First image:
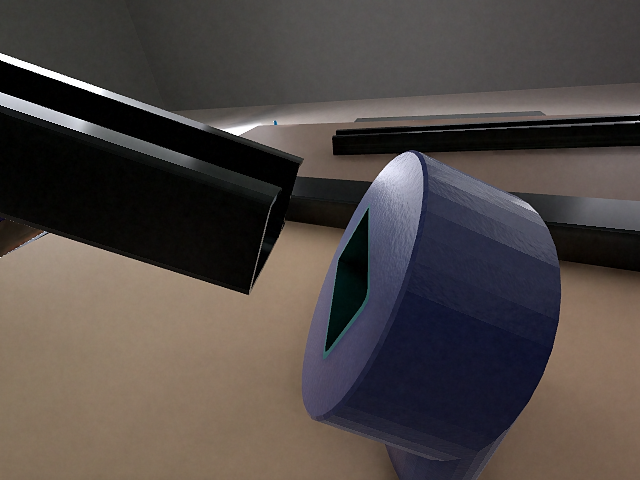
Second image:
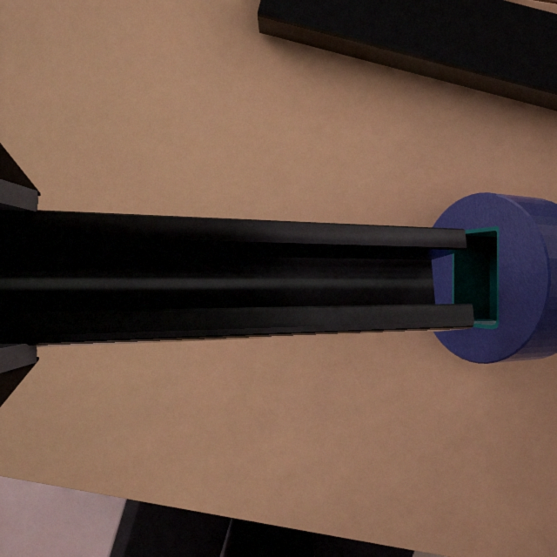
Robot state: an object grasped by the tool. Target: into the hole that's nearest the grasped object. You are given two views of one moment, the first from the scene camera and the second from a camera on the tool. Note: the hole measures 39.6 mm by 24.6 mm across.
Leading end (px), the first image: (280, 217)
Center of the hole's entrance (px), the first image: (348, 273)
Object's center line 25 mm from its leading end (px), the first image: (184, 185)
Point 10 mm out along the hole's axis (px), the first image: (317, 260)
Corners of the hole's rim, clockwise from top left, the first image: (368, 206), (367, 297), (323, 355), (338, 259)
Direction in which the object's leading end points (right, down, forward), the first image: [0.95, 0.31, 0.06]
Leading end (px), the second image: (449, 281)
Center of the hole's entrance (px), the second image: (474, 278)
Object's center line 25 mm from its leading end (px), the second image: (396, 281)
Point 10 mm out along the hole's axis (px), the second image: (457, 277)
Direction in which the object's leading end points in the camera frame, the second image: [0.93, 0.00, 0.36]
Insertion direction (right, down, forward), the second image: [0.90, 0.01, 0.43]
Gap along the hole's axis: 24 mm
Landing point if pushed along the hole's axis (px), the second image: (493, 282)
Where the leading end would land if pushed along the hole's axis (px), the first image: (364, 252)
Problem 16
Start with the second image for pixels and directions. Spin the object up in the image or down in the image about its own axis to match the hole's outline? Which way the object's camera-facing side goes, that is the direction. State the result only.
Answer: Down
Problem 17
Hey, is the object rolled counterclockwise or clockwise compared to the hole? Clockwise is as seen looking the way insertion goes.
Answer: Counterclockwise
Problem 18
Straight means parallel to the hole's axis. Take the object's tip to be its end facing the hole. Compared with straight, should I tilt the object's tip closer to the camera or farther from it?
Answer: Farther from the camera.
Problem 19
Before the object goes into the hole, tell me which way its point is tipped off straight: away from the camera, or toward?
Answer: Toward
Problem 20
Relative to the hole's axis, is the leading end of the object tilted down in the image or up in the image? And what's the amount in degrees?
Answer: 0 degrees
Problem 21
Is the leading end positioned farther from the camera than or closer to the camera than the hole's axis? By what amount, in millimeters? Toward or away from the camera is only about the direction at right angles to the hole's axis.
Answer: 10 mm closer
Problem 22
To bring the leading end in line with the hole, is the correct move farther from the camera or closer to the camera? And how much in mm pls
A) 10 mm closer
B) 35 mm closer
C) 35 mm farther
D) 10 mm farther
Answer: D
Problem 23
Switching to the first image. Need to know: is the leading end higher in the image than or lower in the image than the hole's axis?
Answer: Higher
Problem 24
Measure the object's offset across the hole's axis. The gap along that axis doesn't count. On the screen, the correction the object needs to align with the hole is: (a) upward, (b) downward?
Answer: (b) downward
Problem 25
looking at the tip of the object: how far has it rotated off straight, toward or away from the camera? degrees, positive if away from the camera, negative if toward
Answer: -2°
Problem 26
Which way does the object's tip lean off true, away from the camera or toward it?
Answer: Toward
